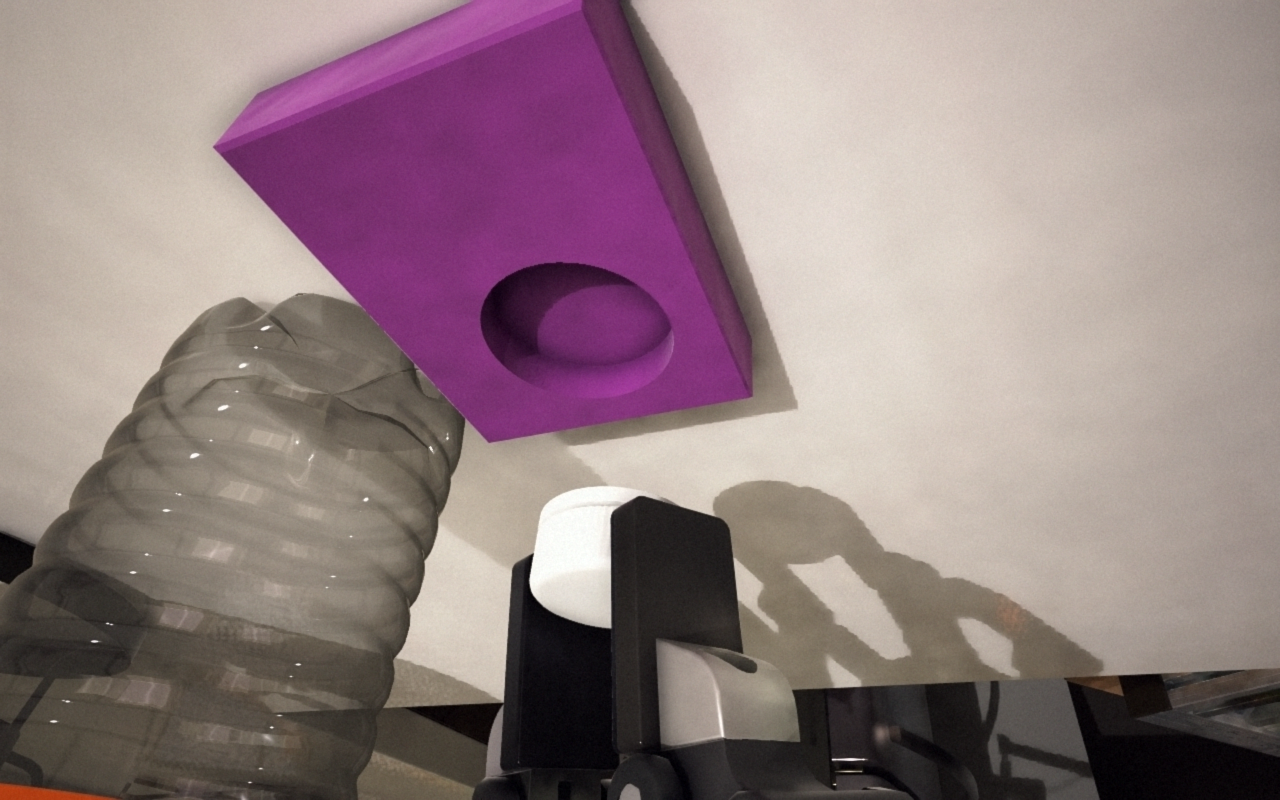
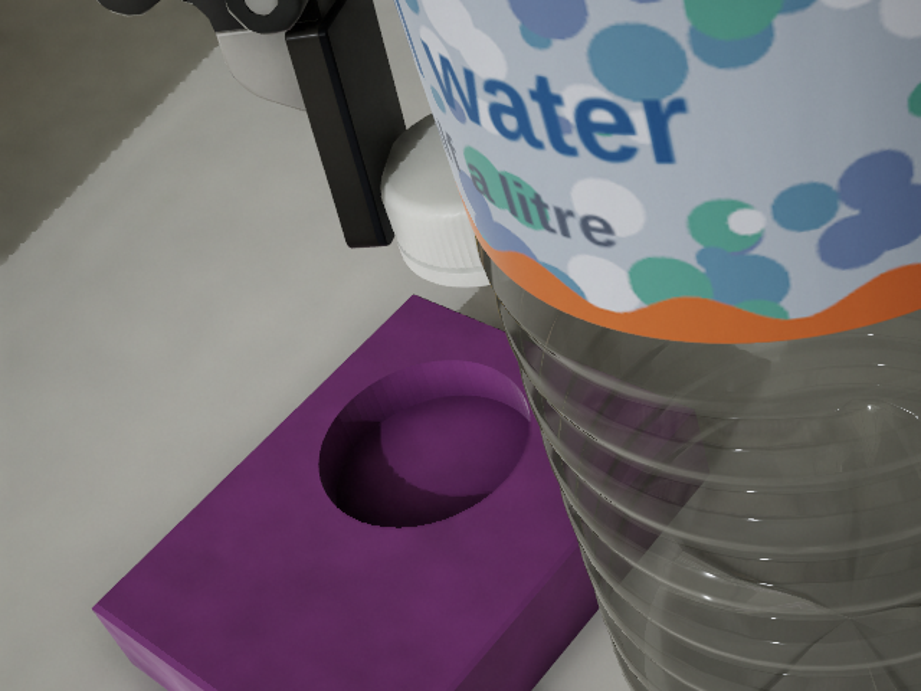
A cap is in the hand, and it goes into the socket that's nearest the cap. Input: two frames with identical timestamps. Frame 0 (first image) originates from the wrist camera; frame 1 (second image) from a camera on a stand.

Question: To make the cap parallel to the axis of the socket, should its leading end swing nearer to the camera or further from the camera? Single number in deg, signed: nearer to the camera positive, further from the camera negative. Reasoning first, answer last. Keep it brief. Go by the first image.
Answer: If it were straight, the cap would be seen about 62° from end-on
It's seen about 62° from end-on
Its tail end leans 62 - 62 = 0°
=> 0

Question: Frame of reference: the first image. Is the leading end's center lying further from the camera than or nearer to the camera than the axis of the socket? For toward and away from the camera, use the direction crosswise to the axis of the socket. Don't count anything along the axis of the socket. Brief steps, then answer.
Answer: The first image: leading end at (618, 527), socket at (577, 337)
The second image: leading end at (490, 223), socket at (423, 439)
Let g be the gap along the axis, d the offset away from the first image's camera, and s the offset to the right in the first image
s ≈ 13.3 mm
In the first image it looks 34.2 mm out along the axis: 0.74 g + 0.67 d - 0.05 s = 34.2
In the second image it looks 23.7 mm across the axis (right is positive): 1.0 d - 0.02 s = 23.7
Solving: g = 25.4 mm, d = 24.0 mm
=> Further

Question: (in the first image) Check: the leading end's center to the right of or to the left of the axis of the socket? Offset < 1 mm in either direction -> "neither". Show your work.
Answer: Leading end at (618, 527), socket at (577, 337)
Gap along the axis ≈ 25.2 mm
Pushed straight in, it lands at (631, 423)
Its miss has a component of 66.3 px to the right
Scale that way ≈ 4.97 px/mm
Offset = 66.3 / 4.97 = 13.3 mm
=> Right
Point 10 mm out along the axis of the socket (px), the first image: (569, 378)
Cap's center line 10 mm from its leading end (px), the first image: (613, 575)
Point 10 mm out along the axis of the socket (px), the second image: (405, 399)
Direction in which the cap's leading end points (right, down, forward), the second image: [0.26, 0.70, 0.66]
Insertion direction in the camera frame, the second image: [0.26, 0.70, 0.67]
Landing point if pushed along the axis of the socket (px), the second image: (527, 333)
